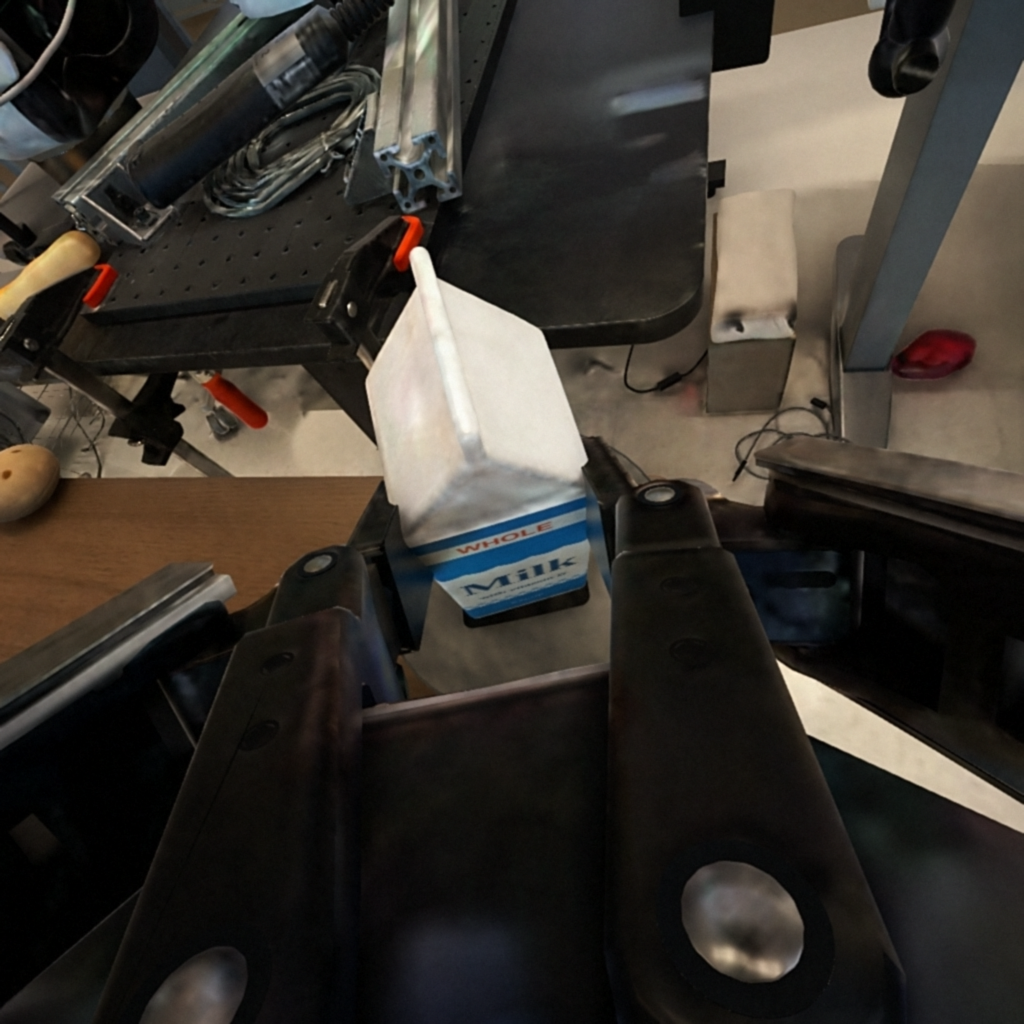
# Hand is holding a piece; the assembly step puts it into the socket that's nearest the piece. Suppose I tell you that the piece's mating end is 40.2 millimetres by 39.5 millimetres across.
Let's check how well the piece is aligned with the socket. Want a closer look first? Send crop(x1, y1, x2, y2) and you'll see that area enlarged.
crop(130, 150, 650, 670)
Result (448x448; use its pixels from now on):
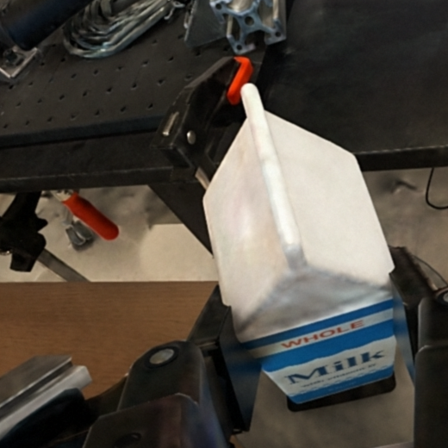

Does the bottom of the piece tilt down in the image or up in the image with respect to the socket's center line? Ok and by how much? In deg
Up, 6 degrees

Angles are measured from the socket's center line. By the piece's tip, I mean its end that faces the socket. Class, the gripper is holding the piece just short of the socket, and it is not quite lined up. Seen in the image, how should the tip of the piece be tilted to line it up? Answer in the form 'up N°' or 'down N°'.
down 6°

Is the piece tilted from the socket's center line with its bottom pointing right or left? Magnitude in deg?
Left, 10 degrees

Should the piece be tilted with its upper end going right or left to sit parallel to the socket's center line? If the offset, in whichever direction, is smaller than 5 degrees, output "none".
Left

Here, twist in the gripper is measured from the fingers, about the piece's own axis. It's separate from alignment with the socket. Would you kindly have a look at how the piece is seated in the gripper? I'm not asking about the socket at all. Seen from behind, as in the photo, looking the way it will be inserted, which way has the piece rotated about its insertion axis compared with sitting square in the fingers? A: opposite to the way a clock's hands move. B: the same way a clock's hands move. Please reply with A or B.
A

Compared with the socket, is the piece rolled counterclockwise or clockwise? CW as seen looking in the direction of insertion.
Counterclockwise

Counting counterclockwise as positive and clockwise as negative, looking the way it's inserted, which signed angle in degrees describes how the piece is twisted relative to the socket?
7°

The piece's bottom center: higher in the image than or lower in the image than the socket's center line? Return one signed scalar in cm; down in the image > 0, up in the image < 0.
-0.05
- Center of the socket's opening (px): (334, 349)
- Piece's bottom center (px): (330, 342)
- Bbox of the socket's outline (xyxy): [280, 289, 398, 414]
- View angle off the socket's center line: 27 degrees
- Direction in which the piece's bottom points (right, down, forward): [0.11, 0.36, 0.93]
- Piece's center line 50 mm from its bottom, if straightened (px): (281, 276)
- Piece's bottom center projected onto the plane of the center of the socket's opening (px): (335, 348)
